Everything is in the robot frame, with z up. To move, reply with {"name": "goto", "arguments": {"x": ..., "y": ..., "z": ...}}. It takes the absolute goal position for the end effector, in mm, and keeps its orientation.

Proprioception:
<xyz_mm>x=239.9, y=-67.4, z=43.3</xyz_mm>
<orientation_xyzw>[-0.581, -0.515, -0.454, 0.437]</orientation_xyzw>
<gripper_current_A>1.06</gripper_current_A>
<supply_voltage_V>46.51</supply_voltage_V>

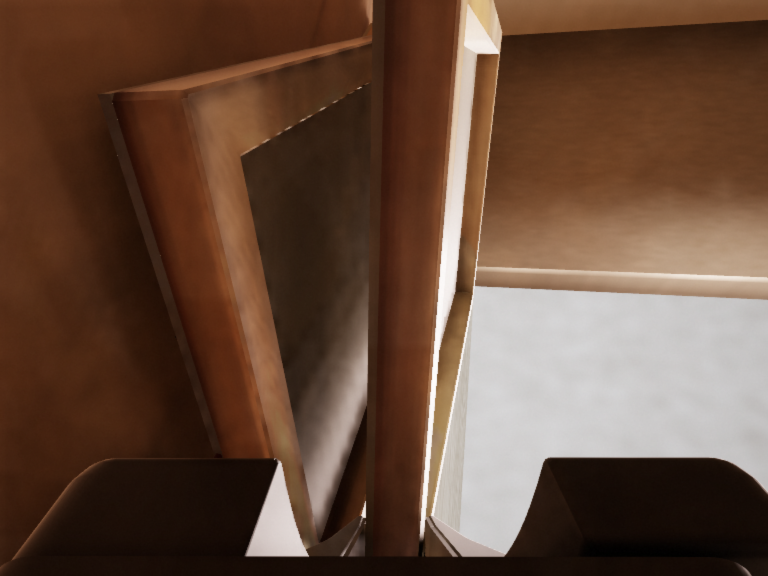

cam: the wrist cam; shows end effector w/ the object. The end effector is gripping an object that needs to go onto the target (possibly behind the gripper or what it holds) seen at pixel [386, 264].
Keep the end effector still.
{"name": "goto", "arguments": {"x": 239.9, "y": -67.4, "z": 43.3}}
